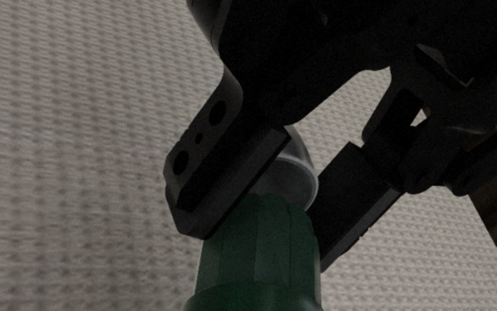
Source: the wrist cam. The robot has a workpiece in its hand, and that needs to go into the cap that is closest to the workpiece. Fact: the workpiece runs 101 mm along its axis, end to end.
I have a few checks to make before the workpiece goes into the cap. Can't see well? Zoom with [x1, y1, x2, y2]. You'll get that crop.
[110, 81, 340, 311]
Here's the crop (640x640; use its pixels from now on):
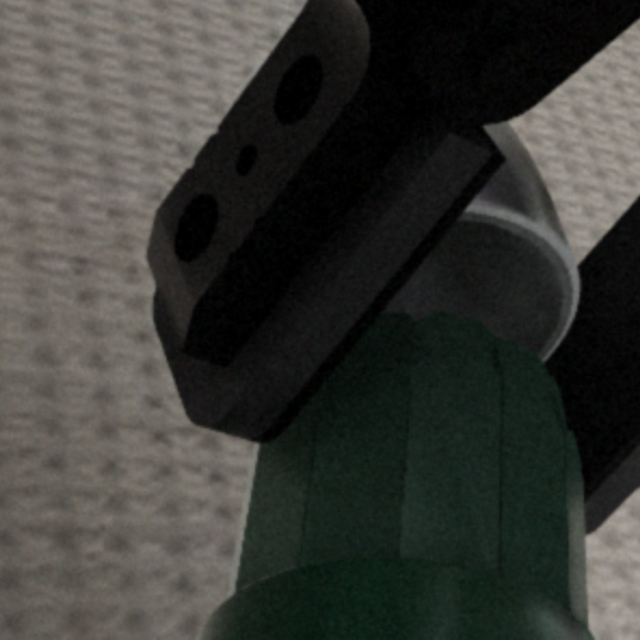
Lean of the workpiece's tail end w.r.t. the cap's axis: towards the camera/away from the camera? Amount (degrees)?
9 deg towards
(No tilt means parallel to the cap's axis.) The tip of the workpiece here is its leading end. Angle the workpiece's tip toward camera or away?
toward
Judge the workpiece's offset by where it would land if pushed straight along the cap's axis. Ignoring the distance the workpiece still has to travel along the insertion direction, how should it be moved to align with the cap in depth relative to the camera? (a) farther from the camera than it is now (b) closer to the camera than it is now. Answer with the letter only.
b
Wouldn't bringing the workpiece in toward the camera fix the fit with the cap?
Yes
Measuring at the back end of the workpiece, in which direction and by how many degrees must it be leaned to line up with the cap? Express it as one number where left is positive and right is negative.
-14°
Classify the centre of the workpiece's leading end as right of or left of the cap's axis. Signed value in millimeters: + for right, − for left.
-0.5
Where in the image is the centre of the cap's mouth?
[404, 329]
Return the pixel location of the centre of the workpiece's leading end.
[419, 407]
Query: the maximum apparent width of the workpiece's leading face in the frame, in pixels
289
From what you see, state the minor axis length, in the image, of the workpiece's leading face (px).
187
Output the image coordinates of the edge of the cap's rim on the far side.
[427, 417]
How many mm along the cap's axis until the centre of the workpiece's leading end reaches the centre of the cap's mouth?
7.7 mm
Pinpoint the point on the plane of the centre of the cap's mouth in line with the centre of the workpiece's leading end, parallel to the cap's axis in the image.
[404, 348]
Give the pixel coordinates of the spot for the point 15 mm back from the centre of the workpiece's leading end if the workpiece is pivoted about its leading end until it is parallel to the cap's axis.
[452, 532]
